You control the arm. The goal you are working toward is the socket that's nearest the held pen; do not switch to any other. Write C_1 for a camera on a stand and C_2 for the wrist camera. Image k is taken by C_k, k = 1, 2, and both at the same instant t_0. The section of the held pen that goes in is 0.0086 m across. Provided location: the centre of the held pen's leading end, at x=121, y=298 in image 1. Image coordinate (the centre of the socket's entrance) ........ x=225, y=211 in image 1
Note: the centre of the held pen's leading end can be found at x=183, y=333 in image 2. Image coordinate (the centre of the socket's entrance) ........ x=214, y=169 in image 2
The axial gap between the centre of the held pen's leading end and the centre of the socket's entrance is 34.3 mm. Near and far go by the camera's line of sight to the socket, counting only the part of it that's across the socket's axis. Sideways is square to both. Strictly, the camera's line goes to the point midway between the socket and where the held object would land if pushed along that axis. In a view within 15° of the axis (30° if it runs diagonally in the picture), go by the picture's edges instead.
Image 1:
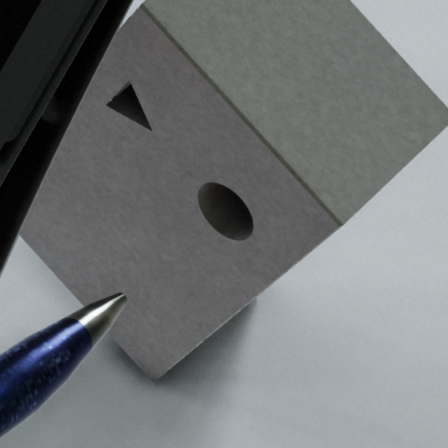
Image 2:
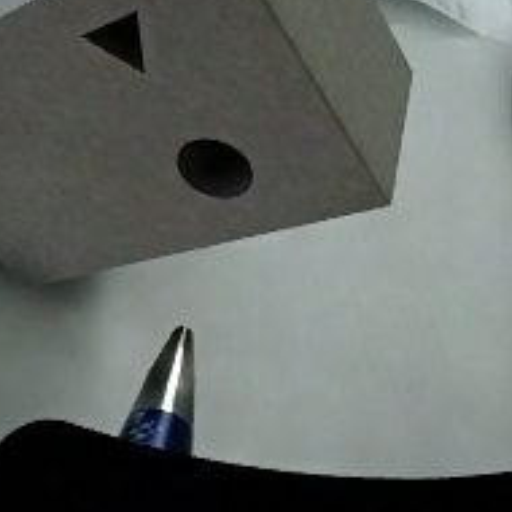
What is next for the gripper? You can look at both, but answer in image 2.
Swing the held pen's tail end 5° left and 9° farther from the camera, pivoting on its leading end. Move the held pen 4 mm left and 6 mm farther from the camera. Then guide it straight in.
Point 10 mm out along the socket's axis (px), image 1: x=192, y=241
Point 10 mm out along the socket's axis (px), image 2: x=196, y=213
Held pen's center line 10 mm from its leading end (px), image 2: x=166, y=399
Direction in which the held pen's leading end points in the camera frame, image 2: [0.15, -0.54, 0.82]
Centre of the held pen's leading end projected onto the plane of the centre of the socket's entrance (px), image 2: x=251, y=153
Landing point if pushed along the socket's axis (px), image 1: x=239, y=191

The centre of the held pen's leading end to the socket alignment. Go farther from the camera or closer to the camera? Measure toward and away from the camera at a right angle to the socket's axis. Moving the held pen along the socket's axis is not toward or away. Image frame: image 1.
Farther

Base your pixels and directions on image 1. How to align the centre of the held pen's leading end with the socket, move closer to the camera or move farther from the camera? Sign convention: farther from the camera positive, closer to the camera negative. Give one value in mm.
+8

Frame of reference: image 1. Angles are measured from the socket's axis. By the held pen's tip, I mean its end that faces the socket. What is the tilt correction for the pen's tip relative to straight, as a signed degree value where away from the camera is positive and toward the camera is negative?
-10°

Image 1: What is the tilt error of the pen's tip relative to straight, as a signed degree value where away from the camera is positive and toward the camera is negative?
+10°

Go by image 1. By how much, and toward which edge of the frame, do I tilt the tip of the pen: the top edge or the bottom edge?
2° toward the top edge

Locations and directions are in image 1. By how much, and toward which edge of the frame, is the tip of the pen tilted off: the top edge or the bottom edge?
2° toward the bottom edge
